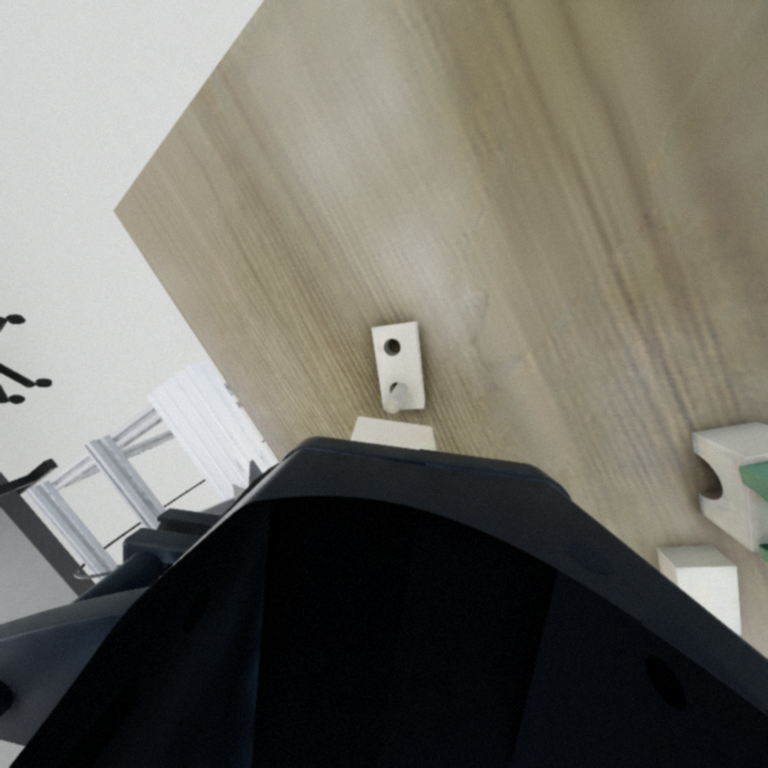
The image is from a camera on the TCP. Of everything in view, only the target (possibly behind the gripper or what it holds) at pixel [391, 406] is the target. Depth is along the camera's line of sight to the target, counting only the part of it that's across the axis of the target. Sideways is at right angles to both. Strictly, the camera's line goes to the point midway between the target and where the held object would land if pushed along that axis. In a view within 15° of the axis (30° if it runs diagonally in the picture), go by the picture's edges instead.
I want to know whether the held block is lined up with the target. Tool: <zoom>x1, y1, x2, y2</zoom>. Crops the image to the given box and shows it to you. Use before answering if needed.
<zoom>300, 360, 450, 510</zoom>
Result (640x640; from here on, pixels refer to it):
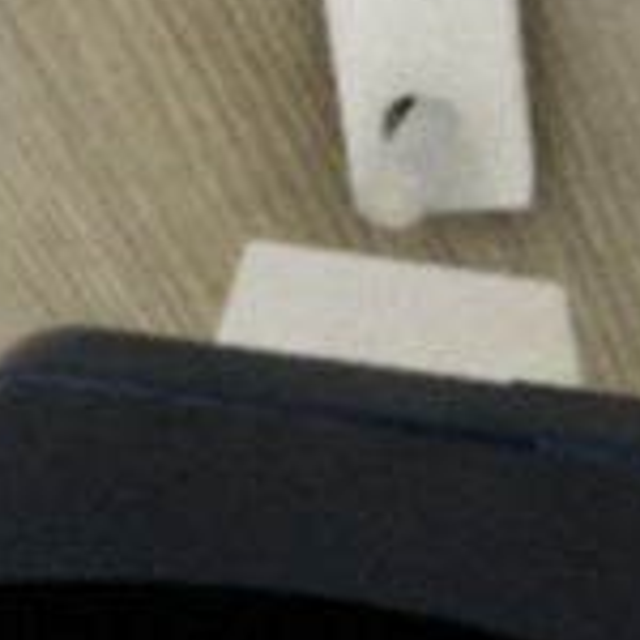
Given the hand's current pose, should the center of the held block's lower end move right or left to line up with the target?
left
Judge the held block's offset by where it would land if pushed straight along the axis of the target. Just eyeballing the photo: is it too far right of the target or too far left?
It's too far right.
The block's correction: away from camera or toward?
Toward the camera.
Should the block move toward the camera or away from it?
toward
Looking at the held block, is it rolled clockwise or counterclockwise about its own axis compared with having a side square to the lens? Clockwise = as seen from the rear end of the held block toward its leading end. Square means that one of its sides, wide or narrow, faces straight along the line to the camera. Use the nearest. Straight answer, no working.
clockwise
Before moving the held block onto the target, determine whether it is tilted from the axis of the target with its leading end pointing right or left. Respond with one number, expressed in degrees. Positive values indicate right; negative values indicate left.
-11
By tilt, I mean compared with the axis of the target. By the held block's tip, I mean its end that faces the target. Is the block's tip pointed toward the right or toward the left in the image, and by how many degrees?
Toward the left, 11°
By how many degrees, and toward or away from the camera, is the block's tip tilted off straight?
4 degrees, toward the camera.
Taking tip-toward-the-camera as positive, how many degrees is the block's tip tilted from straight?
4 degrees
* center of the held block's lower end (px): (386, 381)
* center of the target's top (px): (392, 199)
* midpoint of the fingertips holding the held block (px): (376, 495)
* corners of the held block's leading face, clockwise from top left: (244, 235), (569, 279), (513, 512), (226, 472)
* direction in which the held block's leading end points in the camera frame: [0.07, -0.41, 0.91]
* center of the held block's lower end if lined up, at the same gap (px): (320, 329)
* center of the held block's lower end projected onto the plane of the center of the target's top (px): (441, 237)
